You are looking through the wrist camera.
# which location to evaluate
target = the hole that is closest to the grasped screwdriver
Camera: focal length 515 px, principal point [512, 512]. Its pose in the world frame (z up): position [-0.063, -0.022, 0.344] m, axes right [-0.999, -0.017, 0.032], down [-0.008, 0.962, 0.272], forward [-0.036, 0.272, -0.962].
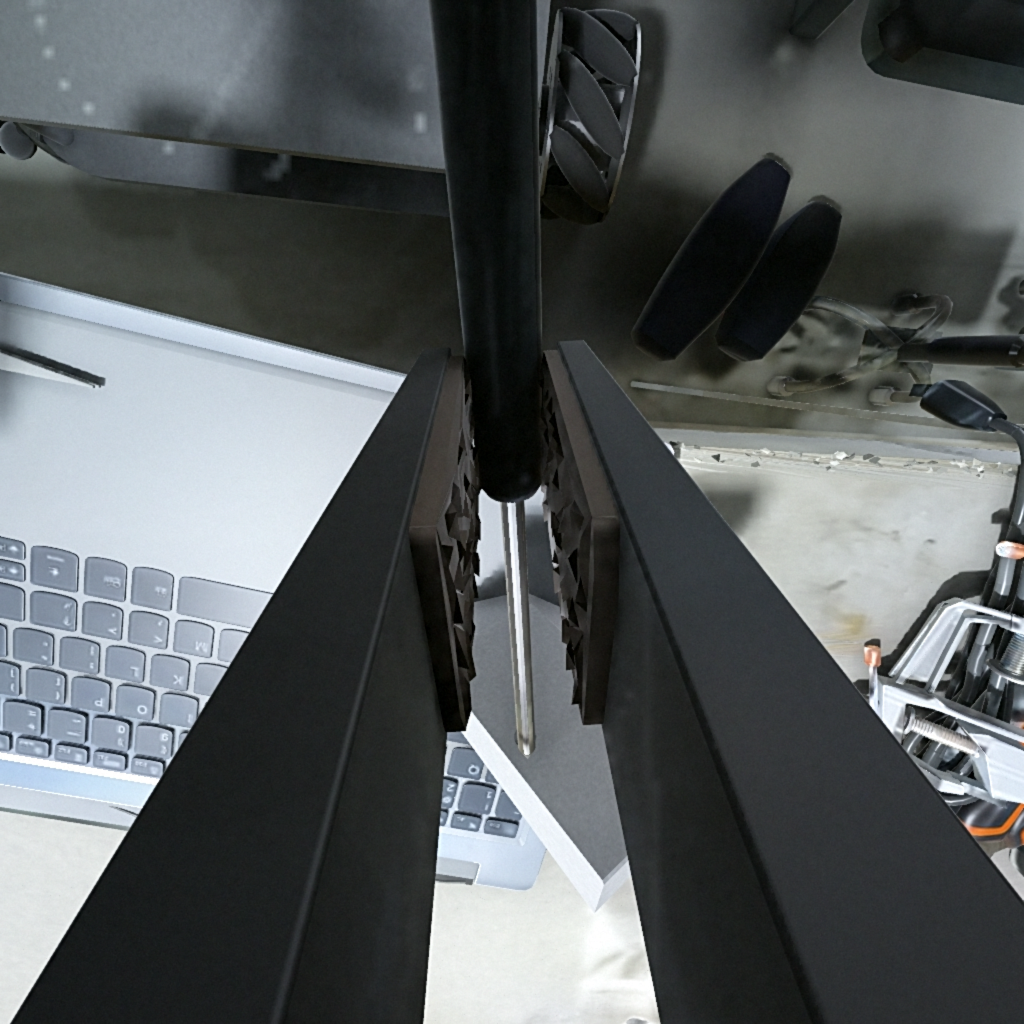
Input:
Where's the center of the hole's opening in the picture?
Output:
[525, 738]

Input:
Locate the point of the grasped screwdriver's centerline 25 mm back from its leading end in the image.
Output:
[523, 687]

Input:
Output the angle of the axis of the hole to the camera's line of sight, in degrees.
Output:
30.9°

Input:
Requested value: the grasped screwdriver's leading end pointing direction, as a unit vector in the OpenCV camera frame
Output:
[0.05, 0.86, 0.50]

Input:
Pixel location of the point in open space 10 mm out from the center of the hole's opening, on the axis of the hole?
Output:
[526, 715]

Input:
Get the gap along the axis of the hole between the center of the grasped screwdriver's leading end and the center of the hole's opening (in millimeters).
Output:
4.1 mm

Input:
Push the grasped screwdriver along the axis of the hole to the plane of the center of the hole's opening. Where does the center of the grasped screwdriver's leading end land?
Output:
[527, 768]

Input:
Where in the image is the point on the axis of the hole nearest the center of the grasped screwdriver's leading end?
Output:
[525, 729]

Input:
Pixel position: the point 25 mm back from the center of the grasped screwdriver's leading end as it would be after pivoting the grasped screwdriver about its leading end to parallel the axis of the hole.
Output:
[533, 696]

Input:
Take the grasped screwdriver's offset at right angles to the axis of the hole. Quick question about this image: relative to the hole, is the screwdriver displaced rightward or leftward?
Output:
It's displaced rightward.

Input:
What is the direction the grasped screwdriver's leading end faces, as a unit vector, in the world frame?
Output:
[-0.08, 0.97, -0.25]

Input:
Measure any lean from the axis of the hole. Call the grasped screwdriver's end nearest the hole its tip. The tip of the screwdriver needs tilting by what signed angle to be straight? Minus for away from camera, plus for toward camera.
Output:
-4.7°

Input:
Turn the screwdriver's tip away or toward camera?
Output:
away

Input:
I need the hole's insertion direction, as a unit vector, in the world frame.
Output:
[0.00, 0.94, -0.34]

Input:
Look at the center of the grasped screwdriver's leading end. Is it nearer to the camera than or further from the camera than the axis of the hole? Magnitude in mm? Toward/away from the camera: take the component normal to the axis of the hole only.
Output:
Nearer, 7.8 mm

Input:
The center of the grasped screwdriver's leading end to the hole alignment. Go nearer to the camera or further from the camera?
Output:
Further

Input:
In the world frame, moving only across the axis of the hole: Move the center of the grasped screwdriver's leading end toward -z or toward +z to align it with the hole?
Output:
-z
